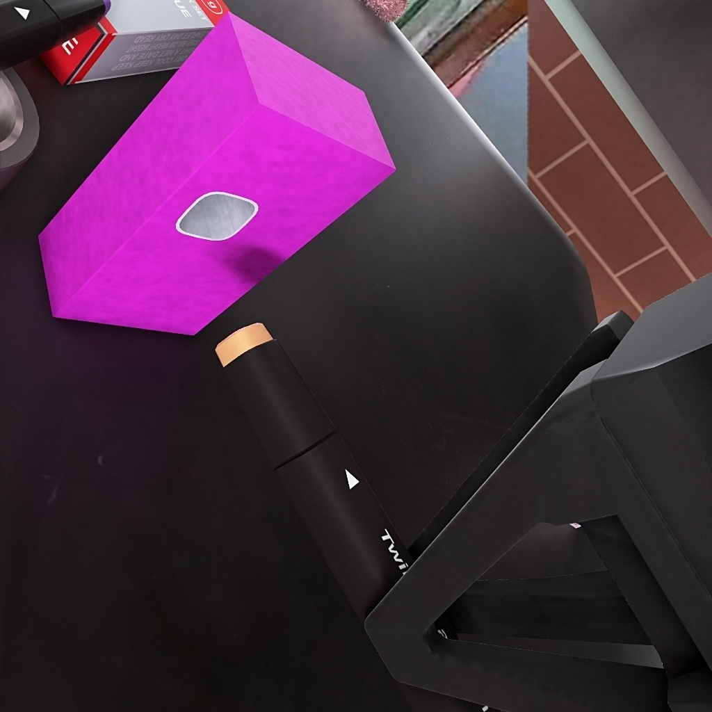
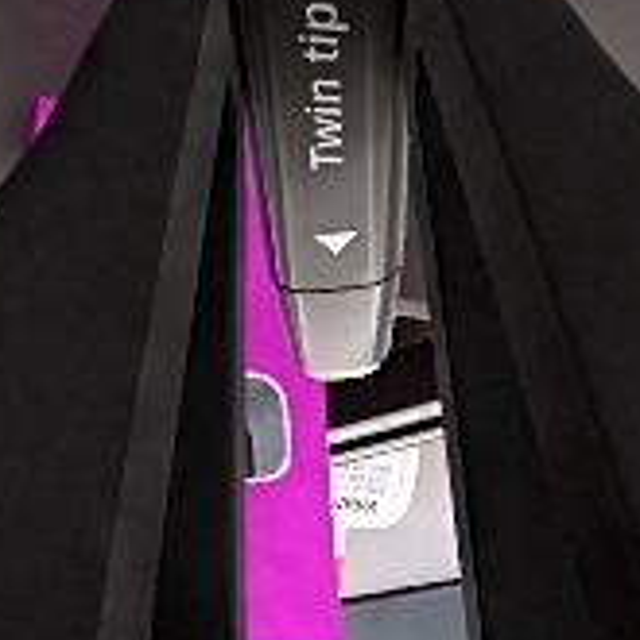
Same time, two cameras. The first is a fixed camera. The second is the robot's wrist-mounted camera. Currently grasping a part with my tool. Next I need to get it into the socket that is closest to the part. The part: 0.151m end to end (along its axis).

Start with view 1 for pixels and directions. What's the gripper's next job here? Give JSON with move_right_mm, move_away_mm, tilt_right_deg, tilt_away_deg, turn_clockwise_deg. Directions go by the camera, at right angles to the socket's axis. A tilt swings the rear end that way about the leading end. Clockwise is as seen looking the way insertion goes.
{"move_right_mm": 3.1, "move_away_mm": 3.2, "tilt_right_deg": -14, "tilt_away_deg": -16, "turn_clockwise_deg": 0}
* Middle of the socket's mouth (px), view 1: (217, 217)
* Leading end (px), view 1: (237, 334)
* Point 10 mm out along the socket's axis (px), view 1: (227, 251)
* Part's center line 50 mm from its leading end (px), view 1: (350, 527)
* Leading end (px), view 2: (338, 342)
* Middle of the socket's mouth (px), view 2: (232, 425)
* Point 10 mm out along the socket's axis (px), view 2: (251, 403)
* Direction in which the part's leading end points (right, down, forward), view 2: [0.04, 0.55, 0.83]
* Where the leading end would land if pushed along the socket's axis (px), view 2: (261, 427)
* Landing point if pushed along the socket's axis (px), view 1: (203, 213)
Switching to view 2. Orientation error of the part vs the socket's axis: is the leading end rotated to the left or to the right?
Right
